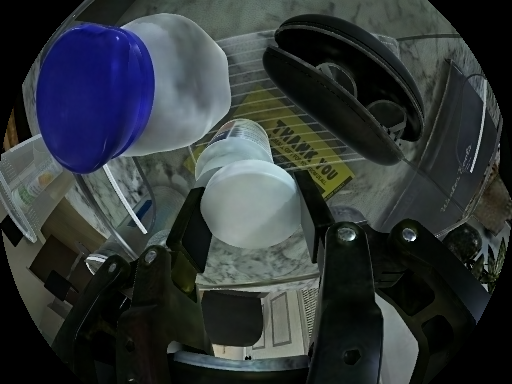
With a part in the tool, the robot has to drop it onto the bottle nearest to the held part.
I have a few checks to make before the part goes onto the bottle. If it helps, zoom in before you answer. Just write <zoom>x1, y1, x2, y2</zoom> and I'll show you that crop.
<zoom>110, 30, 350, 270</zoom>
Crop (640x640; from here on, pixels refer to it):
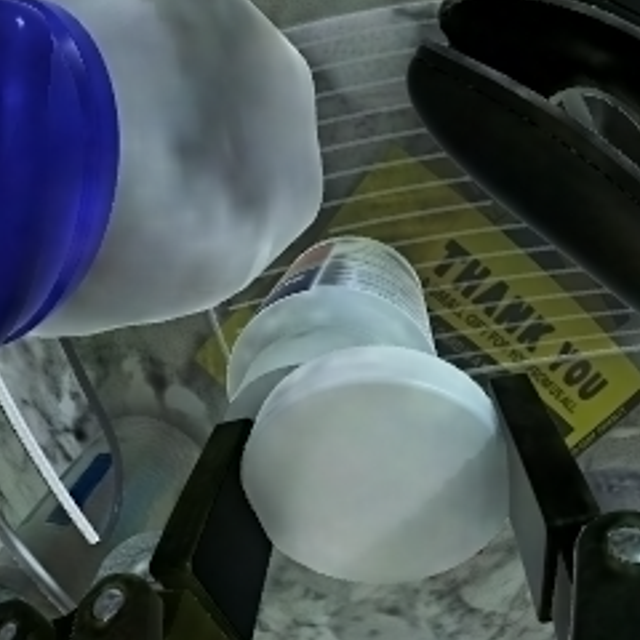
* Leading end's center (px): (378, 461)
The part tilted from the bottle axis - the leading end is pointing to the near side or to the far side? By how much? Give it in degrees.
0°
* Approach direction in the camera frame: [-0.01, -0.57, 0.82]
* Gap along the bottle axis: 4.5 mm
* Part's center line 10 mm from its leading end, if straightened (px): (378, 498)
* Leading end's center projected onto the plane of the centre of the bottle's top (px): (378, 446)
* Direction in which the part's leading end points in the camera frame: [0.01, -0.58, 0.82]
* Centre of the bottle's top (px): (320, 457)
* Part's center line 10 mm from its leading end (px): (377, 498)
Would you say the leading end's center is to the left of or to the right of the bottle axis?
Right
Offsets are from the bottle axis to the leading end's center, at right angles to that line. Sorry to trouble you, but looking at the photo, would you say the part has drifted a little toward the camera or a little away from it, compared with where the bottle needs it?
toward
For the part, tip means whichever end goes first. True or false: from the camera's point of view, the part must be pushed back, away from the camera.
True
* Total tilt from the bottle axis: 1°
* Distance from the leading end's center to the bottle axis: 11.8 mm
